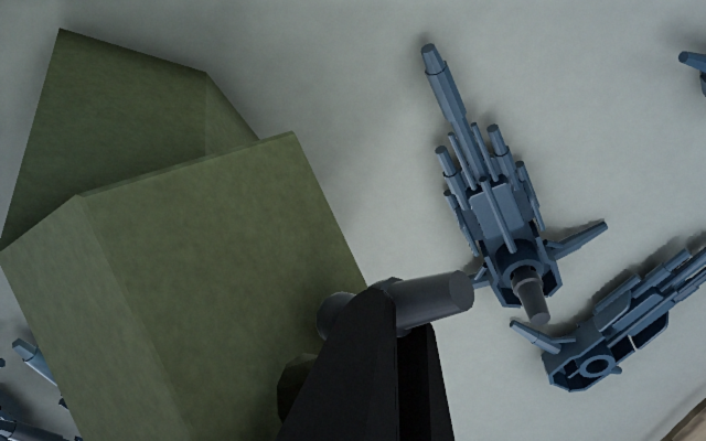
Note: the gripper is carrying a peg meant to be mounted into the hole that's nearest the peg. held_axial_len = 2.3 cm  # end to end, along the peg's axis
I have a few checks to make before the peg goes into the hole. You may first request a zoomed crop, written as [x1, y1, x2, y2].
[210, 121, 530, 441]
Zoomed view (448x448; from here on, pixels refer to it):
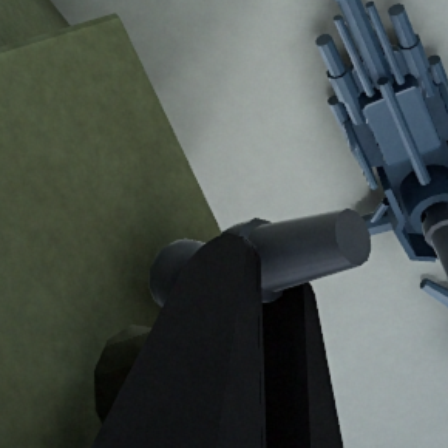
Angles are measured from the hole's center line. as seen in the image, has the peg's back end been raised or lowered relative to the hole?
it's been lowered.
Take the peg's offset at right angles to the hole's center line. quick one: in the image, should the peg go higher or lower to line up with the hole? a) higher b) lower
b
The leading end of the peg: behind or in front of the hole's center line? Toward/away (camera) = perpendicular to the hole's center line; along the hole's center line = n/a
behind
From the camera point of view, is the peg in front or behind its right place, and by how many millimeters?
Behind, 3 mm
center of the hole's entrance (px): (149, 395)
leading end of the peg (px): (160, 285)
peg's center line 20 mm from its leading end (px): (324, 245)
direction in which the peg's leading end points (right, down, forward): [-0.71, 0.25, 0.66]
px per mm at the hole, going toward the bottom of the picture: 10.9
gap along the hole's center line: 3 mm
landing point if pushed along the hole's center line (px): (140, 292)
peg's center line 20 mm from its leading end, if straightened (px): (318, 226)
